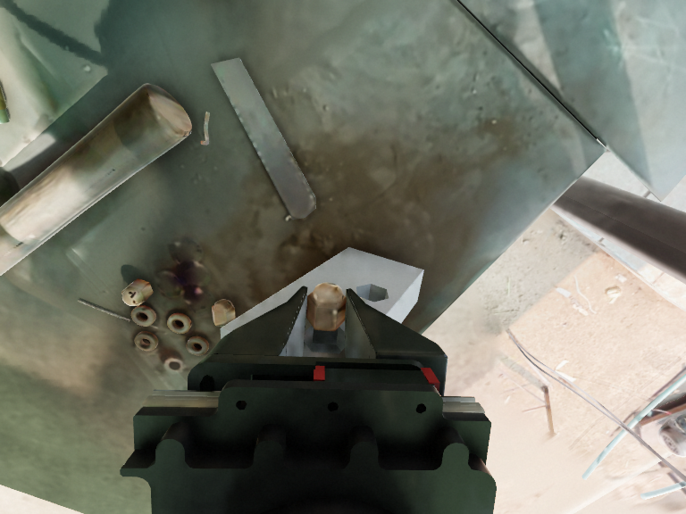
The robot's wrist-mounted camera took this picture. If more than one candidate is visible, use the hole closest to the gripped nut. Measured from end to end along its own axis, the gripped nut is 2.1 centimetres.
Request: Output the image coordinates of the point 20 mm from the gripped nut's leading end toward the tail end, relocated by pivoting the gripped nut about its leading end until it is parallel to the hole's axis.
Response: (328, 285)

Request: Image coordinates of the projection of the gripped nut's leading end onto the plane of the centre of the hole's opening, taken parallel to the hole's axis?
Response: (324, 331)

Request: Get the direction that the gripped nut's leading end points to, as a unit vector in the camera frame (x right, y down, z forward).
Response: [-0.10, 0.86, 0.49]

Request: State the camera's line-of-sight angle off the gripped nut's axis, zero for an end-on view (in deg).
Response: 49.8°

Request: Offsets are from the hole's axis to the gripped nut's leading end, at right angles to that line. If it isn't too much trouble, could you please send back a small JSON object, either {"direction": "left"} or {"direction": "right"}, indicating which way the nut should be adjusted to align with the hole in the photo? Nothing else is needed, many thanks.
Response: {"direction": "right"}

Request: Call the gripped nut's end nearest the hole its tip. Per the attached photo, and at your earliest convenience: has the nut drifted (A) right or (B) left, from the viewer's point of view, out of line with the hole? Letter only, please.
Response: B

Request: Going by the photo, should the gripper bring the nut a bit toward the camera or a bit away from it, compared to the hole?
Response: A bit toward the camera, 5 mm.

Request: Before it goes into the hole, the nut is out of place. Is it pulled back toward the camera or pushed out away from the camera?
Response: Pushed out

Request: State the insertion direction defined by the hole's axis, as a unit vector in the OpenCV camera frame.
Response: [-0.10, 0.91, 0.41]

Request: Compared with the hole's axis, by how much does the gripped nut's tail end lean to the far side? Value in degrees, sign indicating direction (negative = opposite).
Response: -5.1

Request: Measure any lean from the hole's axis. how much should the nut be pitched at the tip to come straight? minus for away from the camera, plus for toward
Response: +5.1°

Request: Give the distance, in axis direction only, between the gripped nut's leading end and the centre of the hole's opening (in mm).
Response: 6 mm

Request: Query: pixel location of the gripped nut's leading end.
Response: (325, 320)

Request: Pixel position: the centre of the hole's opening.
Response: (325, 337)
